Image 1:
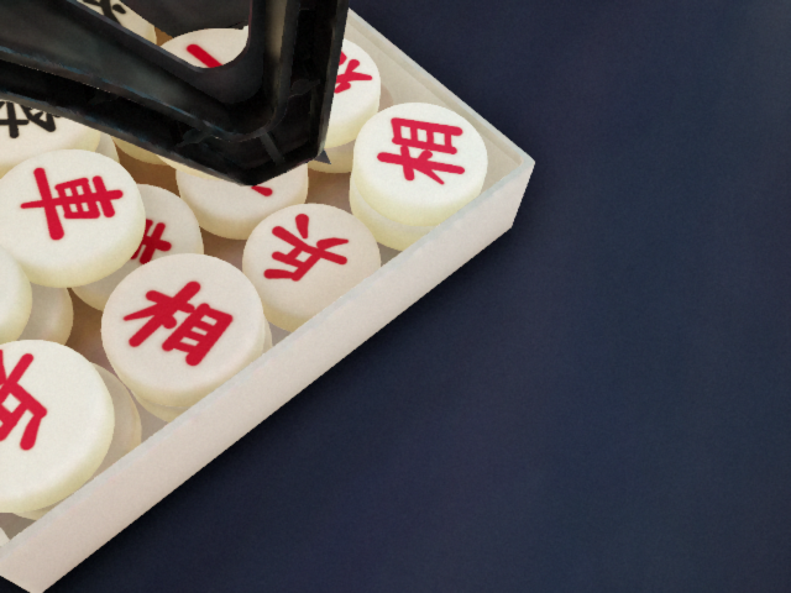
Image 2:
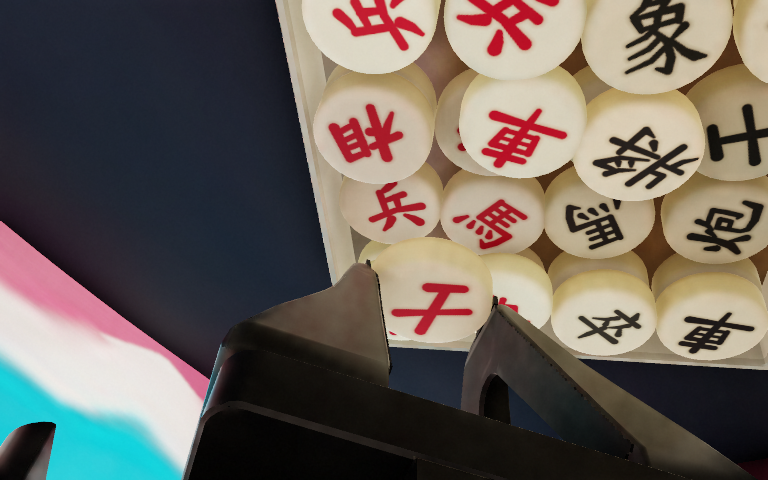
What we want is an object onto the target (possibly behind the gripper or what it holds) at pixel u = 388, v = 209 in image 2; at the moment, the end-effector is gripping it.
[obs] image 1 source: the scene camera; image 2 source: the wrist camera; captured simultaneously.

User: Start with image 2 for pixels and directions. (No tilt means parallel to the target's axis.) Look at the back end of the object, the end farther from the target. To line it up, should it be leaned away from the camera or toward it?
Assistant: Toward it
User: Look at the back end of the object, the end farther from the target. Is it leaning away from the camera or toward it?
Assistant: Away
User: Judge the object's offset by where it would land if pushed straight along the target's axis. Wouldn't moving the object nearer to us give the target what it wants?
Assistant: No
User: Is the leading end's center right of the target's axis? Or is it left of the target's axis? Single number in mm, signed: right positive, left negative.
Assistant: +12.6
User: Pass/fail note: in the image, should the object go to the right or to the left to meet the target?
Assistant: To the left
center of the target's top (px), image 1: (312, 254)
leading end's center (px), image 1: (226, 123)
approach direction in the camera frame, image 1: [-0.09, 0.50, 0.86]
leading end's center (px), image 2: (431, 276)
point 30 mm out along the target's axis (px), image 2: (369, 297)
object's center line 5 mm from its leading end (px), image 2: (429, 293)
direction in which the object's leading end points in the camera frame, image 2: [0.13, -0.71, 0.69]
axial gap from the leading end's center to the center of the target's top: 28.2 mm
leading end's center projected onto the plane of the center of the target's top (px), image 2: (443, 192)
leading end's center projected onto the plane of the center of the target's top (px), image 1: (240, 224)
